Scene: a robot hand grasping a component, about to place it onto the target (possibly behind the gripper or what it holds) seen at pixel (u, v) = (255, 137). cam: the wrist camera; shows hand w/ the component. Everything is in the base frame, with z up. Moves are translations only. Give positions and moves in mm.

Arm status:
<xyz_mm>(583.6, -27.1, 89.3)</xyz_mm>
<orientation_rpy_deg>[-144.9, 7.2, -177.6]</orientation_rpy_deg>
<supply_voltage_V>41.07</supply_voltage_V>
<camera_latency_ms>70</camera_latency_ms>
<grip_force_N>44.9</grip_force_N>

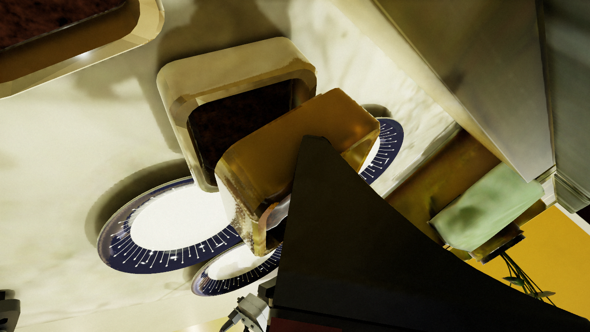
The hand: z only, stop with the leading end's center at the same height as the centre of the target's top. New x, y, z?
(583.6, -27.1, 73.1)
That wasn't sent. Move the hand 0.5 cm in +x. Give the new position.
(588.6, -27.1, 89.3)
